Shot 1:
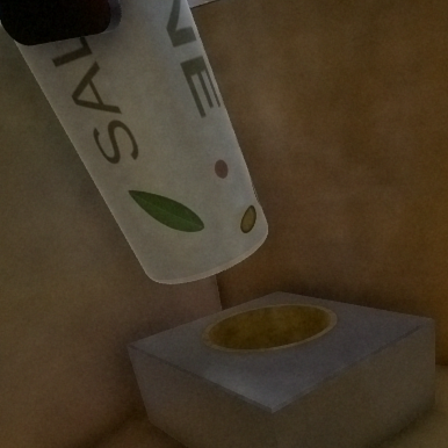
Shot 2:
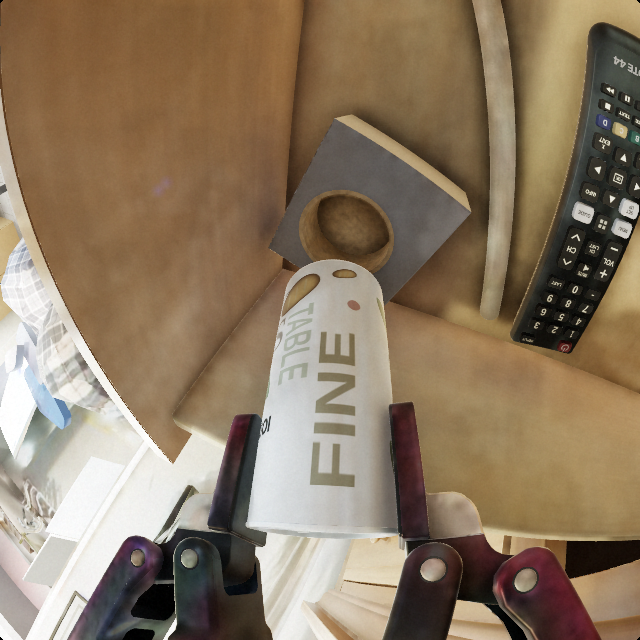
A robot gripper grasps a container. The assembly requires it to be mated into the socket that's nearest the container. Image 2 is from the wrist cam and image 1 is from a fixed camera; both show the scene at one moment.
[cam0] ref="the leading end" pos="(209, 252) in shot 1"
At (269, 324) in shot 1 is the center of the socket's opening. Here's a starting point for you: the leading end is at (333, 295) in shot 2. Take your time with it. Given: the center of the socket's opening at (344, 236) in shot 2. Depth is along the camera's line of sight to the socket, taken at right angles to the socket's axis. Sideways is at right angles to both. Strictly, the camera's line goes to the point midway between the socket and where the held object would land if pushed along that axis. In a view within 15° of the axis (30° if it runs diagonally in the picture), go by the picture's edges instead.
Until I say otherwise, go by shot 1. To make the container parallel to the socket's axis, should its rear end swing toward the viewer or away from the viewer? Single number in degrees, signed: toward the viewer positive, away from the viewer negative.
-11

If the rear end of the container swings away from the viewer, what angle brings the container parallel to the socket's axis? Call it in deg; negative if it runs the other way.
11

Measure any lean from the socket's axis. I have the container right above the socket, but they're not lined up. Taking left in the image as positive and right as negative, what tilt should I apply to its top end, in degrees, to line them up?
-12°

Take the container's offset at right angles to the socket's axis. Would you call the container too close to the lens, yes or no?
No
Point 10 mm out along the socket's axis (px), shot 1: (265, 295)
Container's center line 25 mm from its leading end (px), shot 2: (331, 342)
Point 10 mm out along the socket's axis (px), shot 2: (338, 246)
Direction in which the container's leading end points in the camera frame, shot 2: [0.06, -0.74, 0.68]
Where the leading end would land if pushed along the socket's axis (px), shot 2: (348, 265)
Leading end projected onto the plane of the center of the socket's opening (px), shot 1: (225, 327)
